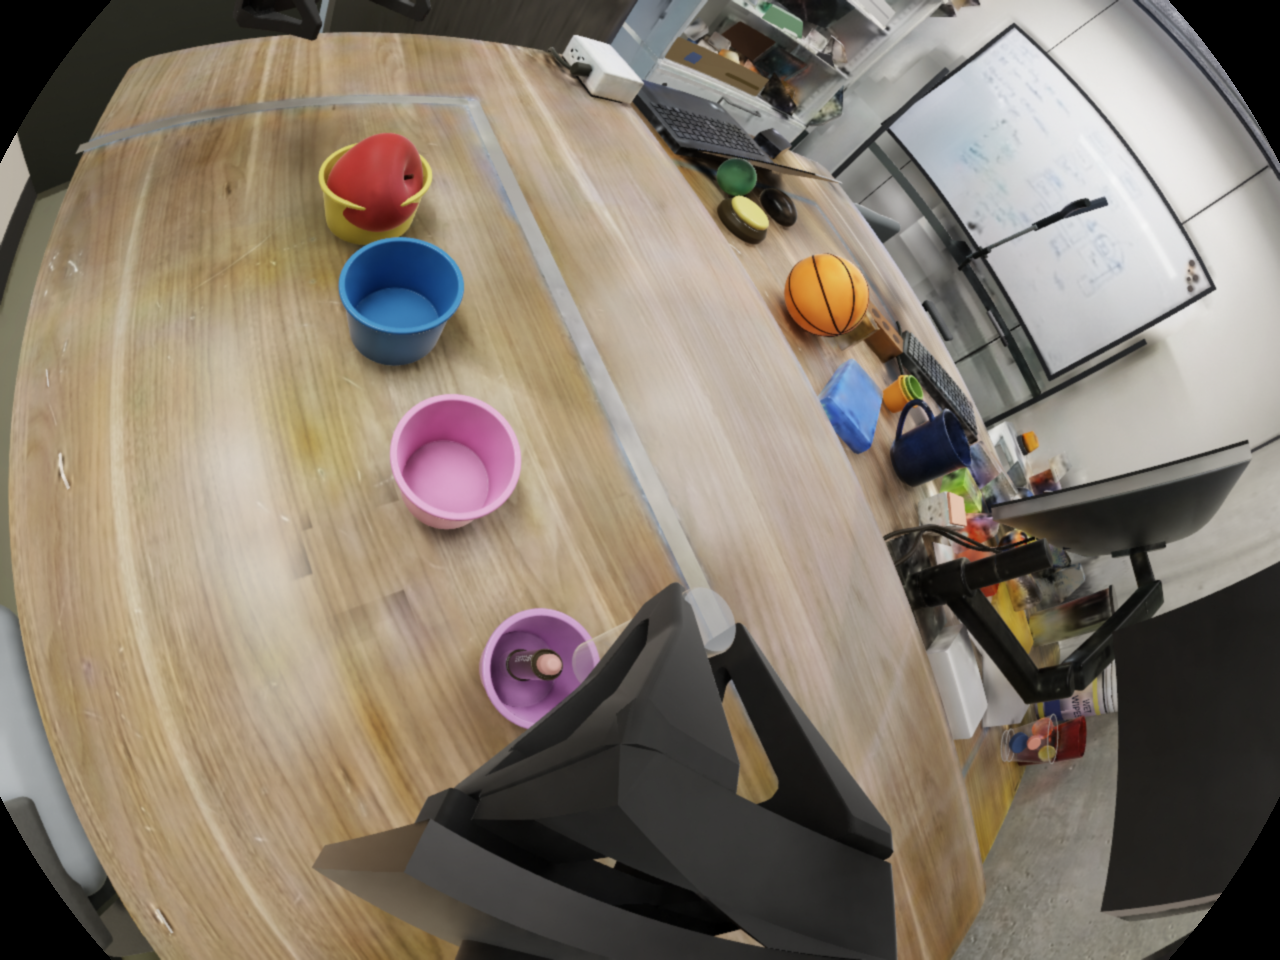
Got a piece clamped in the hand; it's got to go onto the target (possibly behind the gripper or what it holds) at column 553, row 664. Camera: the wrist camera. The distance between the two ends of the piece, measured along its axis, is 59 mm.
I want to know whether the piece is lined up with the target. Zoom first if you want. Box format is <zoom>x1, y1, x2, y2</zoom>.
<zoom>540, 600, 680, 740</zoom>
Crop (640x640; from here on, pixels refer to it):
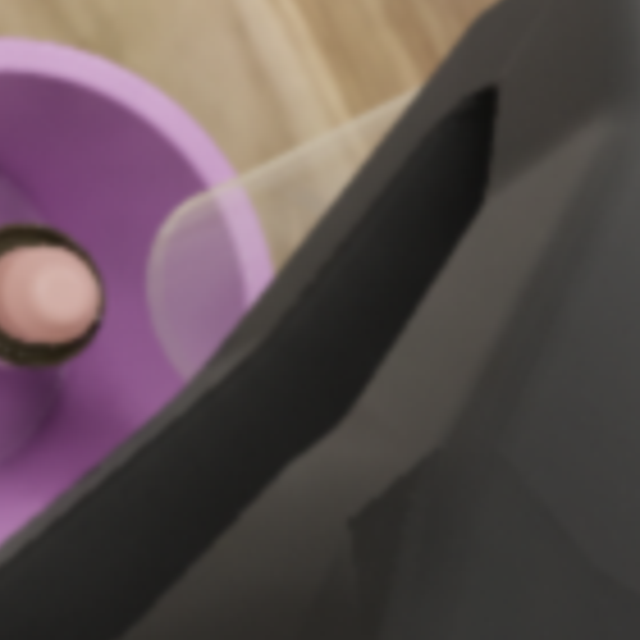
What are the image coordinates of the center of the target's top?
(63, 294)
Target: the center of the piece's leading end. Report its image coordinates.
(262, 304)
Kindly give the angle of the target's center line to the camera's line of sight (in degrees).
20°
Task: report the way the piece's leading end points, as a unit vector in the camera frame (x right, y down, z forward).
[-0.57, 0.48, 0.66]
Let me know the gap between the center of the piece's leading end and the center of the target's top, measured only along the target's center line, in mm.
53.5 mm
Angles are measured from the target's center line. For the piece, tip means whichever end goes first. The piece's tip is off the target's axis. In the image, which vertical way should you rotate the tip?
Up
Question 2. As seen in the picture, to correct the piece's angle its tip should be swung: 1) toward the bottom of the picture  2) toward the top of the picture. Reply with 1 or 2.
2
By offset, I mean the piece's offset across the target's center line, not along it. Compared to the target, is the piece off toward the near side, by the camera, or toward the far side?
Toward the near side, 2.9 mm.
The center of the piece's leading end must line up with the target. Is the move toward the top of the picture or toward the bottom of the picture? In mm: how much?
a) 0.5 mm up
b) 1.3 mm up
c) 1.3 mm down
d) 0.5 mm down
b
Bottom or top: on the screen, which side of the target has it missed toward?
bottom
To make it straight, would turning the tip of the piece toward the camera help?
No
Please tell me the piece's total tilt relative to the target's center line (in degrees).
13°
